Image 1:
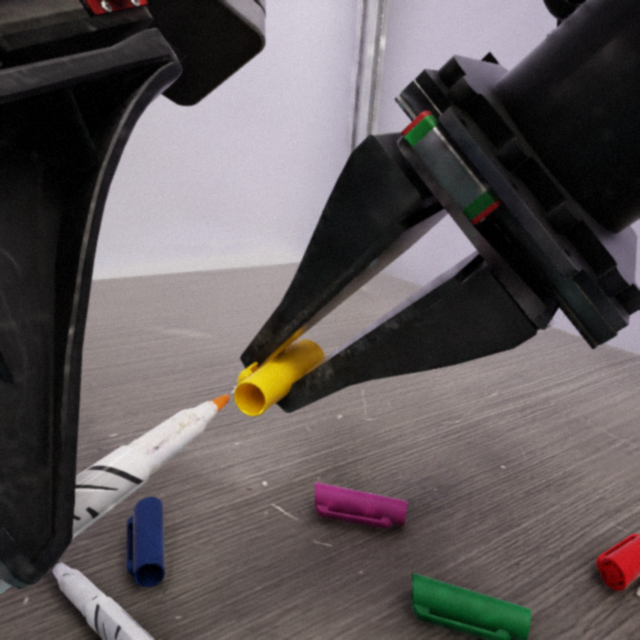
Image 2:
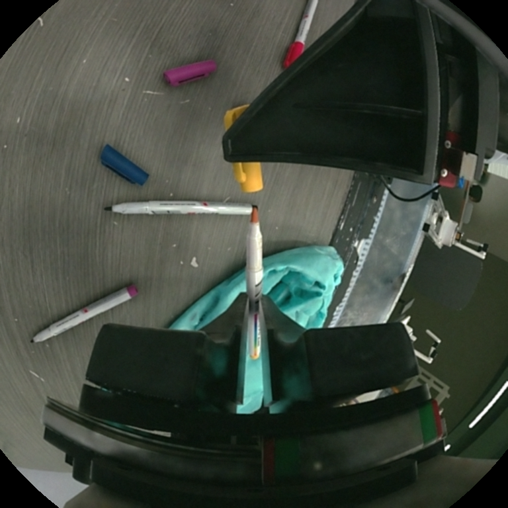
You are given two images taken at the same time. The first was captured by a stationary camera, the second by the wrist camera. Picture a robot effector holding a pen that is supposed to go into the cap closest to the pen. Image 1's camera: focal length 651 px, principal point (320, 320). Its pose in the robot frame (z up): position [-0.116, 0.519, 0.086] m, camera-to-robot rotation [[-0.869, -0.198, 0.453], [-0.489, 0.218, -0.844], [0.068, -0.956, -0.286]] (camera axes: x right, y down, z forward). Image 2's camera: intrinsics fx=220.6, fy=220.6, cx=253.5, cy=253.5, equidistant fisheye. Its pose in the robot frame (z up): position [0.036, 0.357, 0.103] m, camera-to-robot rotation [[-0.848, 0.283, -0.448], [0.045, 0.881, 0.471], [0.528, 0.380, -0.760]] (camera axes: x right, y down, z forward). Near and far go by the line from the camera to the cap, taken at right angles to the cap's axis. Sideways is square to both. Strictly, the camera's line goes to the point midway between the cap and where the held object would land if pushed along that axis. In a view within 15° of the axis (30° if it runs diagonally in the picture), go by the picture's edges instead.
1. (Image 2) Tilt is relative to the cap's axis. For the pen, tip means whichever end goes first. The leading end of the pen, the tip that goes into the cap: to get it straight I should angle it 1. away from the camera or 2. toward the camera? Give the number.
1
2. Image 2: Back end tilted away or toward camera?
away
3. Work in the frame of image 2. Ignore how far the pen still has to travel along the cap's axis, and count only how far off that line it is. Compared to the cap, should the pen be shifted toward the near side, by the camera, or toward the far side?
Toward the far side, 4.2 mm.
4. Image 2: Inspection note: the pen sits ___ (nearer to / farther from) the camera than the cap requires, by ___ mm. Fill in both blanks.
Nearer to, 4.2 mm
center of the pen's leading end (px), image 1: (228, 396)
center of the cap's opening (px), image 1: (250, 399)
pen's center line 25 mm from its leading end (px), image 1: (166, 440)
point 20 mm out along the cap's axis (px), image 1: (212, 427)
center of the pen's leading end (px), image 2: (254, 207)
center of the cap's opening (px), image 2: (252, 189)
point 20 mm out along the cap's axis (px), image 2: (257, 225)
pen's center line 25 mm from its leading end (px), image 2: (254, 250)
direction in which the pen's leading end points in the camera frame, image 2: [0.00, -0.83, -0.56]
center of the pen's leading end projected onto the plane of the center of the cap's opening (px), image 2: (251, 191)
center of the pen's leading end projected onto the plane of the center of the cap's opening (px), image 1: (243, 385)
